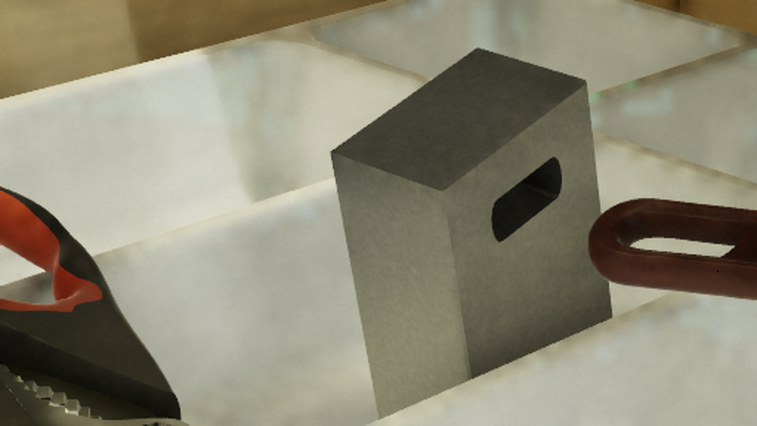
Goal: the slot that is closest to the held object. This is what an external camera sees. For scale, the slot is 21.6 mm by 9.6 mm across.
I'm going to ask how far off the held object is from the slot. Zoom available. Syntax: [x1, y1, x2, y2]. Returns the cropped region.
[357, 20, 757, 420]
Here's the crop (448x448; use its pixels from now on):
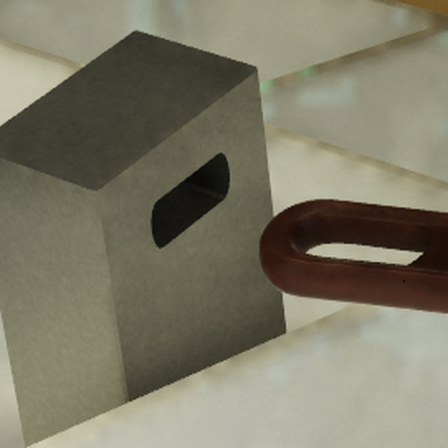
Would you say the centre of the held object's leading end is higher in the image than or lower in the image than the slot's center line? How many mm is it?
lower, 2.4 mm
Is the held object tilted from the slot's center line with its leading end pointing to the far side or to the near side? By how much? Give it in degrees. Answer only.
near side, 7°
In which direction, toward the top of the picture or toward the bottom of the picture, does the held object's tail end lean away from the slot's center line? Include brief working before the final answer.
Leading end at (264, 241)
30 mm back along its center line: (428, 262)
If it were straight, that would be at (410, 292)
The difference has a component of 34.2 px toward the top of the picture
At about 6.11 px/mm, that's 34.2 / 6.11 = 5.6 mm
Its tail end leans asin(5.6 / 30) = 11° that way, so its leading end points toward the bottom of the picture
Answer: up
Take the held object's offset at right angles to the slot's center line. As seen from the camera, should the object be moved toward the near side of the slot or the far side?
near
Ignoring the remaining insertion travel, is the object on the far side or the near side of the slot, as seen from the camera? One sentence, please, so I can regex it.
It is on the far side.
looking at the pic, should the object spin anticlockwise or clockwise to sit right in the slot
clockwise
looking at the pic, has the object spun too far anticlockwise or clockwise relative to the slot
anticlockwise
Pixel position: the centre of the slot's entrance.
(191, 200)
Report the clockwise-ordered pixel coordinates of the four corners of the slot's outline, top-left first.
(148, 207), (226, 147), (232, 193), (154, 254)
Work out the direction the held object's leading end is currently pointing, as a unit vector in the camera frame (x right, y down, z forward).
[-0.85, -0.11, 0.51]
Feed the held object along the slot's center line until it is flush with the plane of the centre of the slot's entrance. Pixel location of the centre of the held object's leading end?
(199, 218)
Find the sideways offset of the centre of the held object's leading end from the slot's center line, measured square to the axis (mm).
4.9 mm
